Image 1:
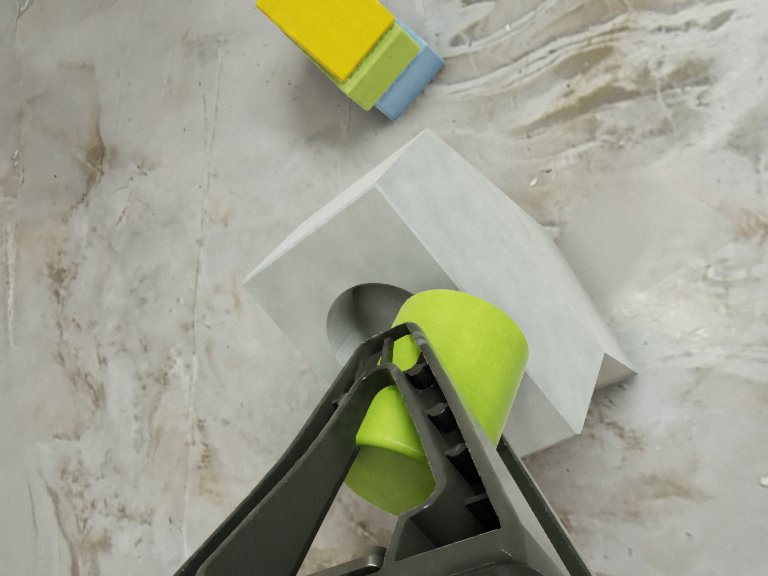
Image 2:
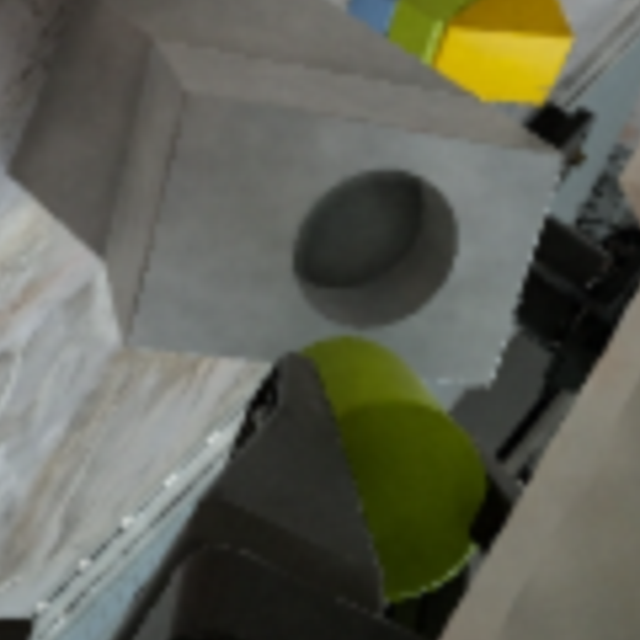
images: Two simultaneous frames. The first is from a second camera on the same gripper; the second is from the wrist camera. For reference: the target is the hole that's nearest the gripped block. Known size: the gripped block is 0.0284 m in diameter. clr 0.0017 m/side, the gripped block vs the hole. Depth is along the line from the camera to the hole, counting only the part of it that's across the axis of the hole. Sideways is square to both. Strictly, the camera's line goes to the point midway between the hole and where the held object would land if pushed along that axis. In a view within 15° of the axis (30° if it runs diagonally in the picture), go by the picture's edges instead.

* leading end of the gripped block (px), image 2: [344, 415]
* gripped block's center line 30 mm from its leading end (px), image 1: [412, 453]
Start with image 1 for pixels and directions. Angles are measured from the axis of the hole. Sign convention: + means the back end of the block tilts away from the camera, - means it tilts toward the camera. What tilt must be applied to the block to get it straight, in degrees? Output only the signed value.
-17.5
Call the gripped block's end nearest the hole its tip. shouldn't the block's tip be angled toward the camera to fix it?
no
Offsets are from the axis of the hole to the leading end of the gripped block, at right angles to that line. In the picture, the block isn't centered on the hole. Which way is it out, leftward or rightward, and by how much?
Rightward, 13.6 mm
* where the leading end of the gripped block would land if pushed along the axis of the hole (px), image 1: [480, 304]
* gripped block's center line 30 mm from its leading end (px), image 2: [380, 481]
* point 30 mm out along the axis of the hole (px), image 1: [336, 418]
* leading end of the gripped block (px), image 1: [464, 333]
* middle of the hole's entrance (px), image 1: [387, 341]
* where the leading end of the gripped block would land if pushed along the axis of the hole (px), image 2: [323, 377]
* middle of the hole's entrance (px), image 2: [376, 250]
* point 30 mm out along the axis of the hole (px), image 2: [443, 333]
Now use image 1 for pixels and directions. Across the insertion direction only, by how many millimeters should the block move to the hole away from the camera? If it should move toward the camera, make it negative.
+23.2 mm
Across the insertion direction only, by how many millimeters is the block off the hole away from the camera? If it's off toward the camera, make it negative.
-23.2 mm
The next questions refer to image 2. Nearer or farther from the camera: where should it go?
nearer
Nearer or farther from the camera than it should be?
farther
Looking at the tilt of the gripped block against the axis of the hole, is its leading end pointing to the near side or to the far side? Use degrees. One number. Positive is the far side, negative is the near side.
18.3
